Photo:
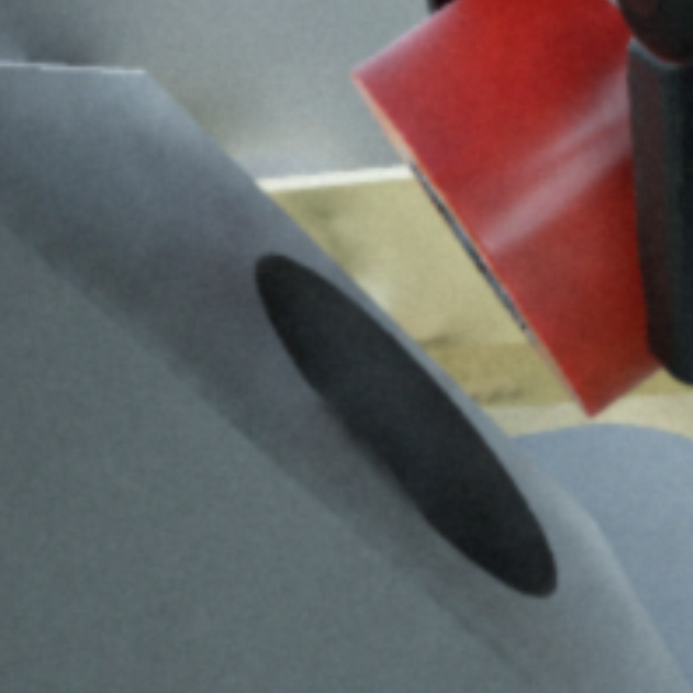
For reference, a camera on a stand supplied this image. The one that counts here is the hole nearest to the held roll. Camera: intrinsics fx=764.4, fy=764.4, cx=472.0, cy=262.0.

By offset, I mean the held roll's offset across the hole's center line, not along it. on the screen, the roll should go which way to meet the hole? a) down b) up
a
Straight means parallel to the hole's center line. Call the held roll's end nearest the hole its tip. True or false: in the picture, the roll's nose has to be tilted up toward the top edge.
False
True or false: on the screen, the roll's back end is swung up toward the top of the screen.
False
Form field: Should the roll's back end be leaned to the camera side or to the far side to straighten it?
The back end should be leaned 4° to the camera side.
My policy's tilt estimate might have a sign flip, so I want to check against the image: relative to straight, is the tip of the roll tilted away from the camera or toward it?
The tip is tilted toward the camera.
